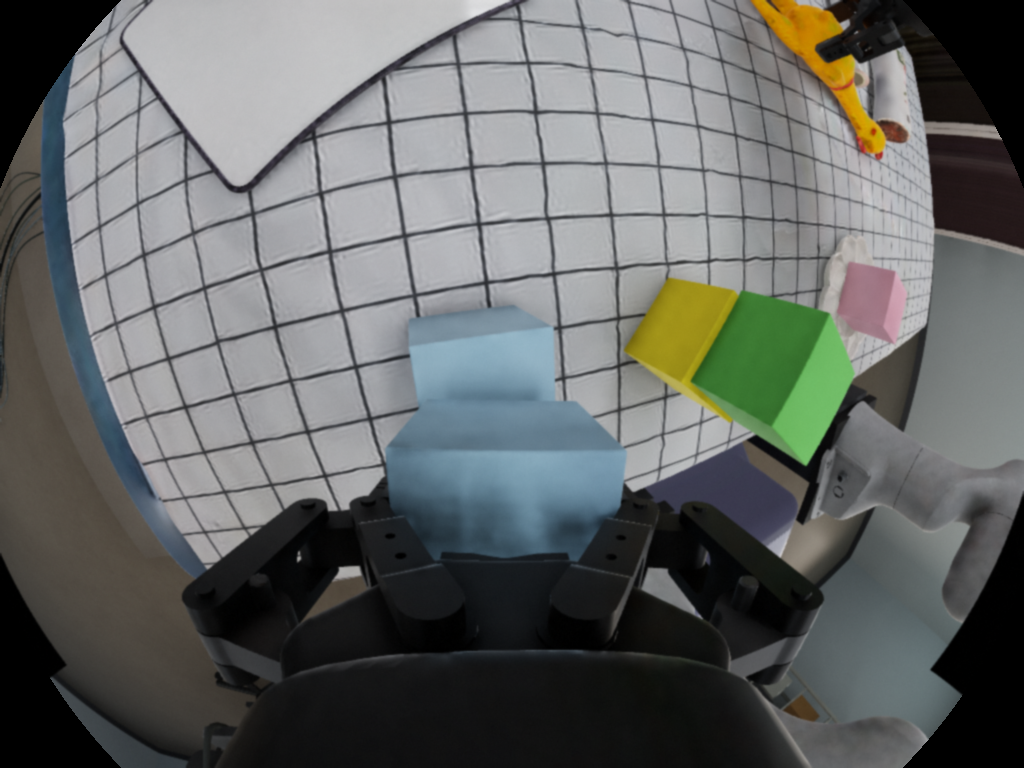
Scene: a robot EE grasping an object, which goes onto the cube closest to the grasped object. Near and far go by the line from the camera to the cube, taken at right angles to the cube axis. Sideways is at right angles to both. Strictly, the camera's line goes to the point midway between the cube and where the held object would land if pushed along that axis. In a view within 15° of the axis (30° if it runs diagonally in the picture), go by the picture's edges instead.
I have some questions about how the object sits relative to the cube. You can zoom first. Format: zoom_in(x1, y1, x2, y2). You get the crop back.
zoom_in(310, 240, 750, 680)
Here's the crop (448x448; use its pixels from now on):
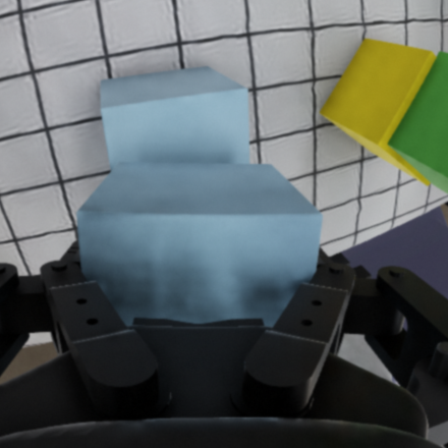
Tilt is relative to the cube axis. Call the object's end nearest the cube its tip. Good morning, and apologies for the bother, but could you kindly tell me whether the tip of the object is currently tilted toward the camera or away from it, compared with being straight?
Away
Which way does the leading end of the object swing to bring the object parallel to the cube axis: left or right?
left
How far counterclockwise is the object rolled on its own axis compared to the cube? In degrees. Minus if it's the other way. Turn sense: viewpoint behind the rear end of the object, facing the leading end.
-7
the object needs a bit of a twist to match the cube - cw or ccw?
ccw
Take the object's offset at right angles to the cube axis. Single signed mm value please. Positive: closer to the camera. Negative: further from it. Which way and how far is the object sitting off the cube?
-23.5
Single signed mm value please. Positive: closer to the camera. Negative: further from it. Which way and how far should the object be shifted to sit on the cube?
23.5
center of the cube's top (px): x=183, y=167
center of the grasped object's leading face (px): x=194, y=235
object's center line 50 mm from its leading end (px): x=196, y=290
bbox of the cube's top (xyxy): [99, 87, 252, 239]
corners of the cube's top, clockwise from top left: x=99, y=108, x=248, y=87, x=252, y=213, x=123, y=239
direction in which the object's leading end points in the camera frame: [-0.04, -0.16, 0.99]
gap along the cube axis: 23.3 mm
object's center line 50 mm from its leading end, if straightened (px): x=227, y=308
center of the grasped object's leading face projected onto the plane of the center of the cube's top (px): x=183, y=211
